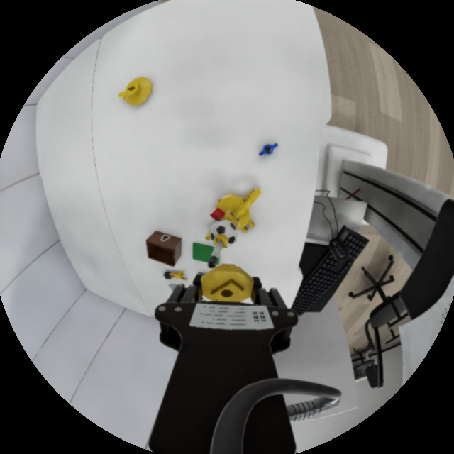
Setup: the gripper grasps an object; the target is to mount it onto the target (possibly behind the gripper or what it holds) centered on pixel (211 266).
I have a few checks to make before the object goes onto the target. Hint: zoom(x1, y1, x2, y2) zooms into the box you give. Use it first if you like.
zoom(170, 210, 270, 310)
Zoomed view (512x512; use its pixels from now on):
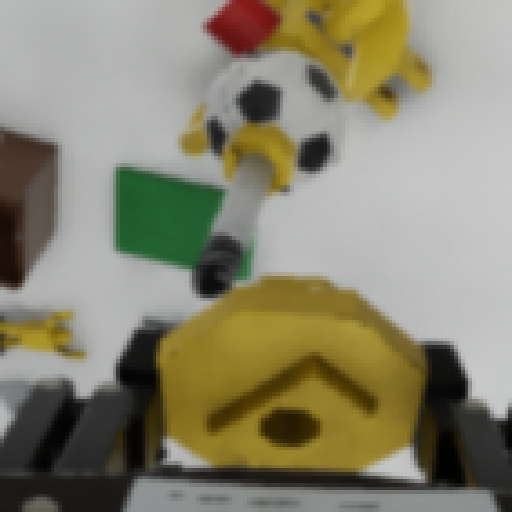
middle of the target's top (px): x=209, y=291
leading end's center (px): x=292, y=327
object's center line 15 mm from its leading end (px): x=291, y=381
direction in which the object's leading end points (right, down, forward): [0.02, -0.46, 0.89]
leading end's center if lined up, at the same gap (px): x=187, y=347
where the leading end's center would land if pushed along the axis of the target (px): x=307, y=269
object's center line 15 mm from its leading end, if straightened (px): x=278, y=381
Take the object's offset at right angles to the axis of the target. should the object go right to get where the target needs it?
no
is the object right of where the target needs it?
yes
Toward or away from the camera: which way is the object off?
Toward the camera
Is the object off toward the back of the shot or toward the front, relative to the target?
Toward the front
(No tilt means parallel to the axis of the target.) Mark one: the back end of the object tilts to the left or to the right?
right
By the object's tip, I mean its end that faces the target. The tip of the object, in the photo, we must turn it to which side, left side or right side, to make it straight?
right
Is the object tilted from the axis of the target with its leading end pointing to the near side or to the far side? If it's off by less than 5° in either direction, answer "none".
none
